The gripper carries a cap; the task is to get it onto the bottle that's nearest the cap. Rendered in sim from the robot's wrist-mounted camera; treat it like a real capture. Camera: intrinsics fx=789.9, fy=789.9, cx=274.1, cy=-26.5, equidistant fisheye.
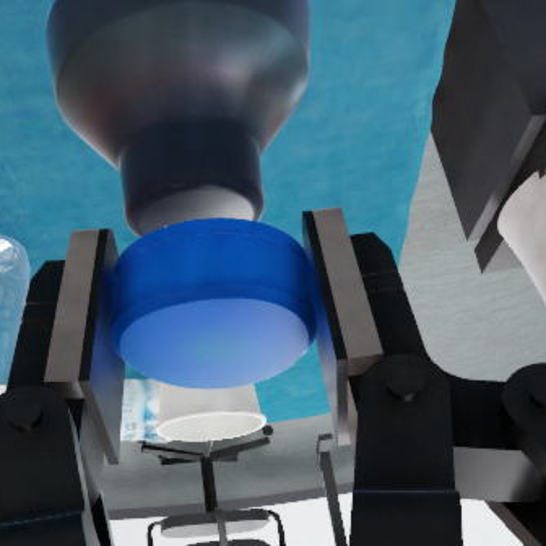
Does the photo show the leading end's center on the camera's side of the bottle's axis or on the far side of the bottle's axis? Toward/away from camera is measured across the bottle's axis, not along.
Camera's side

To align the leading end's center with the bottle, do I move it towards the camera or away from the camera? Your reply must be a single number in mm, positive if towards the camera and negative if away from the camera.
-8.5

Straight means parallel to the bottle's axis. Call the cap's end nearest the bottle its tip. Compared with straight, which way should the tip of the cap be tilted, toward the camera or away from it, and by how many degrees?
Toward the camera, 11°

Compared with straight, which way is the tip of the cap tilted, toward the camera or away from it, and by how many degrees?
Away from the camera, 11°

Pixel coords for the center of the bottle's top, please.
(195, 220)

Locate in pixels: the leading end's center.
(211, 276)

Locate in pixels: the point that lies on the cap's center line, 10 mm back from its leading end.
(215, 323)

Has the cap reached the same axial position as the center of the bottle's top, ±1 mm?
No

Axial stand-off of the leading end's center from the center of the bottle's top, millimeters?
16.8 mm

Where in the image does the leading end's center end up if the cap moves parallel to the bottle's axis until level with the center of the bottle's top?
(202, 197)

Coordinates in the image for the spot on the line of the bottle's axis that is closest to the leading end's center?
(203, 297)

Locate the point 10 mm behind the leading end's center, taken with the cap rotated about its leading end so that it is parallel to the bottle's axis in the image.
(217, 328)
